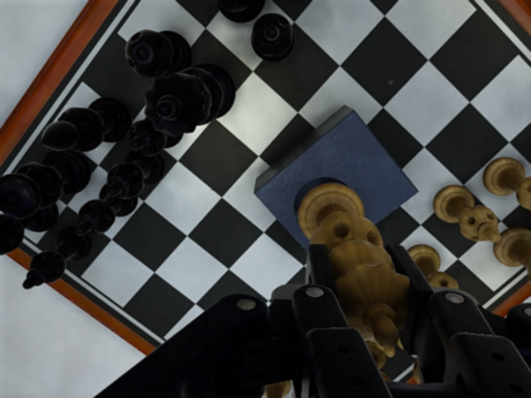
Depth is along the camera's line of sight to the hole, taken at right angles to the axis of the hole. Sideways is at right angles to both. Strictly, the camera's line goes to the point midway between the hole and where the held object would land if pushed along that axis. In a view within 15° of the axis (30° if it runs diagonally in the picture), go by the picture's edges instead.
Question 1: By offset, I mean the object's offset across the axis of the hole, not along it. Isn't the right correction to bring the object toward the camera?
No

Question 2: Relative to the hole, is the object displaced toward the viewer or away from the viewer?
Toward the viewer

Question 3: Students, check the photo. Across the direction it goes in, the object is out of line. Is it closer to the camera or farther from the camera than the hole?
Closer
